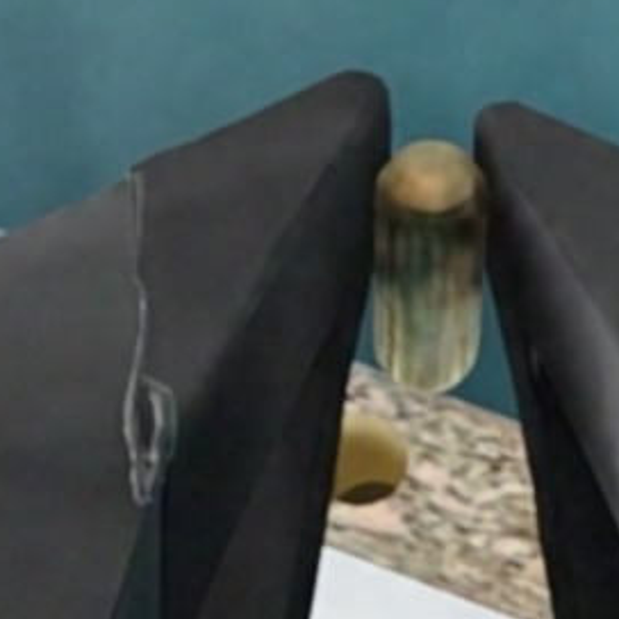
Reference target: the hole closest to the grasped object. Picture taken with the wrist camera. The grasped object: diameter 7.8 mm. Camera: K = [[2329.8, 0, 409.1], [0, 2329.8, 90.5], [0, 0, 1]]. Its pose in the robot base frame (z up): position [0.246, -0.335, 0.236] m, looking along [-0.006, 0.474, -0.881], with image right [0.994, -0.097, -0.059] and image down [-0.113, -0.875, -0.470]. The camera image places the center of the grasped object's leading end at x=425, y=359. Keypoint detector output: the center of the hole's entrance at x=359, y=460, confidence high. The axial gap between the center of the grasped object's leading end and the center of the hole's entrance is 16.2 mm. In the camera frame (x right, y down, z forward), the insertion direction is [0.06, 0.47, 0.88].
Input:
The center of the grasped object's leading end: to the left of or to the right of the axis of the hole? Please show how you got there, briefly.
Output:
Lower end at x=425, y=359, hole at x=359, y=460
Gap along the axis ≈ 16.2 mm
Pushed straight in, it lands at x=436, y=431
Its miss has a component of 80.3 px right
Scale that way ≈ 12.17 px/mm
Offset = 80.3 / 12.17 = 6.6 mm
Answer: Right
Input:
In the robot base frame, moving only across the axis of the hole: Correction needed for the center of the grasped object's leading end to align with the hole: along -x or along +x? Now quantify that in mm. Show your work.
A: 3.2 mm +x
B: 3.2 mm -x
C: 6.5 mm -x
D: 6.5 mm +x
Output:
Move right ≈ -6.6 mm, along [1.00, 0.08, 0.00]
Move to the far side ≈ -1.1 mm, along [-0.08, 1.00, 0.00]
x: -6.6 × 1.0 + -1.1 × -0.08 = -6.5 mm
Answer: C
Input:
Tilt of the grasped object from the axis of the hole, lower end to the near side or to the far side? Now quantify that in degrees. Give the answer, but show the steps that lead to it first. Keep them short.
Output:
If it were straight, the grasped object would be seen about 22° from end-on
It's seen about 30° from end-on
Its top leans 30 - 22 = 8° to the far side, so its lower end points to the near side
Answer: 8 degrees to the near side
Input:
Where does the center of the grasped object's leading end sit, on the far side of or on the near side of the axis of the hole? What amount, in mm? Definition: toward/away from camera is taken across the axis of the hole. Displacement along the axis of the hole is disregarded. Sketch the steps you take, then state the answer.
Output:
Lower end at x=425, y=359, hole at x=359, y=460
Gap along the axis ≈ 16.2 mm
Pushed straight in, it lands at x=436, y=431
Its miss has a component of 13.1 px to the far side
Scale that way ≈ 11.58 px/mm
Offset = 13.1 / 11.58 = 1.1 mm
Answer: 1.1 mm to the far side
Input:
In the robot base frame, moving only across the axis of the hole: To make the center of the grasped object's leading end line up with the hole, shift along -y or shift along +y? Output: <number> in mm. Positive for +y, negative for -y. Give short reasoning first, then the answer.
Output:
Move right ≈ -6.6 mm, along [1.00, 0.08, 0.00]
Move to the far side ≈ -1.1 mm, along [-0.08, 1.00, 0.00]
y: -6.6 × 0.08 + -1.1 × 1.0 = -1.6 mm
Answer: -1.6
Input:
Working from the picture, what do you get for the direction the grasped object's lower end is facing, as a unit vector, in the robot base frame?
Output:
[-0.08, -0.15, -0.99]
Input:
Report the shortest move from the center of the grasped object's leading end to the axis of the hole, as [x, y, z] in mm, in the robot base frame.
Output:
[-6.5, -1.7, 0.0]
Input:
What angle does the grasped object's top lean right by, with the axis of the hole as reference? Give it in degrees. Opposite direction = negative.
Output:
6
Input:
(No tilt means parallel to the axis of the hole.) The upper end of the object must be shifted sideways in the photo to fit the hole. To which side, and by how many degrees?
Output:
Left, 6°
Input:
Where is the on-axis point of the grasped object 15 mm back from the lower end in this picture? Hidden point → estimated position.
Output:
x=429, y=252
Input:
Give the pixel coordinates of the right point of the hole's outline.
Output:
x=408, y=450
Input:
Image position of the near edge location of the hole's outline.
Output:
x=368, y=506
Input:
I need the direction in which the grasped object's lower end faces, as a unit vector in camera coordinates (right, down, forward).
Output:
[-0.01, 0.60, 0.80]
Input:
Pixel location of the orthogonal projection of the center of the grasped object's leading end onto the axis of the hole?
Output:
x=343, y=389
